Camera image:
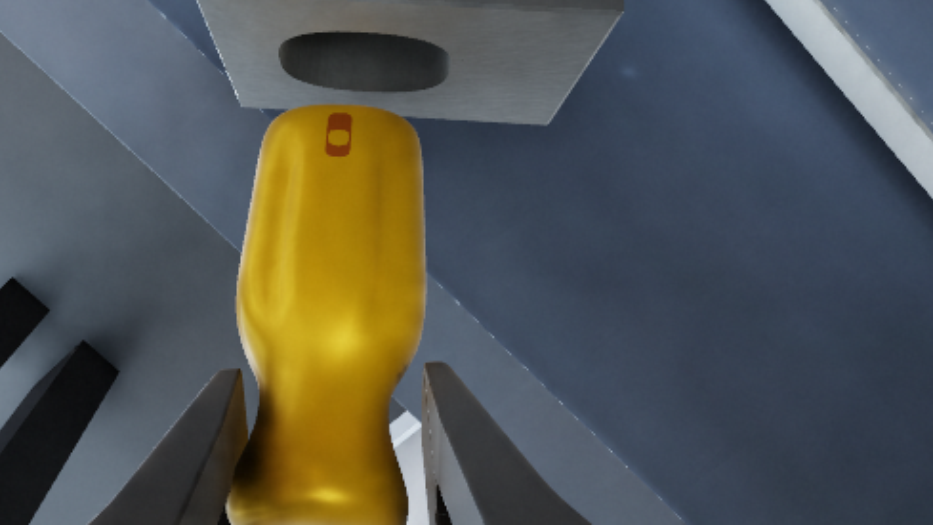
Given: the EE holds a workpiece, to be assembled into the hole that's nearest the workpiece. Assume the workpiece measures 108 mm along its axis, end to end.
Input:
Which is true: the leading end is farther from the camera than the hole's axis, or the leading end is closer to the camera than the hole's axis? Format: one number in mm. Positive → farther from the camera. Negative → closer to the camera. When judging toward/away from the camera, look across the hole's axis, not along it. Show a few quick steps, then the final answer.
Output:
Leading end at (343, 139), hole at (364, 64)
Gap along the axis ≈ 10.2 mm
Pushed straight in, it lands at (347, 84)
Its miss has a component of 21.1 px farther from the camera
Scale that way ≈ 2.26 px/mm
Offset = 21.1 / 2.26 = 9.3 mm
=> 9.3

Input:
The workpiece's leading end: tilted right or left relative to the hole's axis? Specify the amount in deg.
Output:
0 degrees

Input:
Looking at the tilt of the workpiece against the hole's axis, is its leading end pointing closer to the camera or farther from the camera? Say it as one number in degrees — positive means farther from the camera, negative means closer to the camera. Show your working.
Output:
If it were straight, the workpiece would be seen about 72° from end-on
It's seen about 49° from end-on
Its back end leans 72 - 49 = 23° closer to the camera, so its leading end points farther from the camera
=> 23

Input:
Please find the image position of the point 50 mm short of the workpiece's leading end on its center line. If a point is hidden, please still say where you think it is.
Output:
(322, 432)

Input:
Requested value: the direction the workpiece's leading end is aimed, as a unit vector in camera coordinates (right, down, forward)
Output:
[0.04, -0.73, 0.68]

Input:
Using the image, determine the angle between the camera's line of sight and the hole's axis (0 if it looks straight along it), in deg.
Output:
66 degrees

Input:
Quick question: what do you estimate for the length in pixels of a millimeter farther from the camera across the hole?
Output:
2.4
